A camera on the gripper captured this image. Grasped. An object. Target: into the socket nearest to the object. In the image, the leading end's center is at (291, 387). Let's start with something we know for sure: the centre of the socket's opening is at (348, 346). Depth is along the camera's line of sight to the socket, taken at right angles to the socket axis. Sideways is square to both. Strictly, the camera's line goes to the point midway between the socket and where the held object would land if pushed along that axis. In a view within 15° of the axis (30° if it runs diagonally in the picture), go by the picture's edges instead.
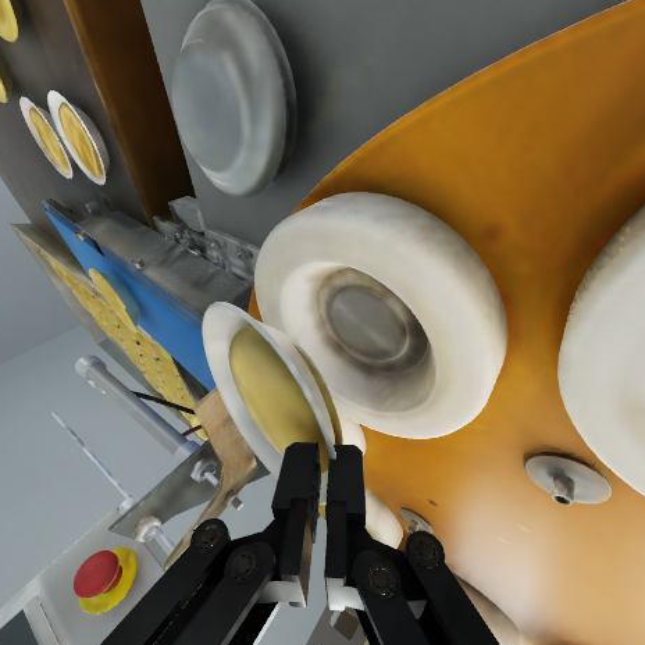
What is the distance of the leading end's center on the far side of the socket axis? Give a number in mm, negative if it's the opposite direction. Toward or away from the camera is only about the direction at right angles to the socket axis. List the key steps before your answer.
Leading end at (291, 387), socket at (348, 346)
Gap along the axis ≈ 26.5 mm
Pushed straight in, it lands at (333, 346)
Its miss has a component of 10.7 px farther from the camera
Scale that way ≈ 1.45 px/mm
Offset = 10.7 / 1.45 = 7.4 mm
So: 7.4
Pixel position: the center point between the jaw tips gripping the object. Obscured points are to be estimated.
(327, 441)
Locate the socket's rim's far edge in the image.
(316, 376)
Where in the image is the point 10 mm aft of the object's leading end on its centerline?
(269, 401)
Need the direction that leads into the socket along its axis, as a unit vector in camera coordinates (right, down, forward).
[0.60, -0.56, 0.57]
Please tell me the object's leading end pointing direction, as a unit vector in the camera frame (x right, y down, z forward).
[0.72, -0.40, 0.57]
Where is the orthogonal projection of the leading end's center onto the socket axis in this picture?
(306, 389)
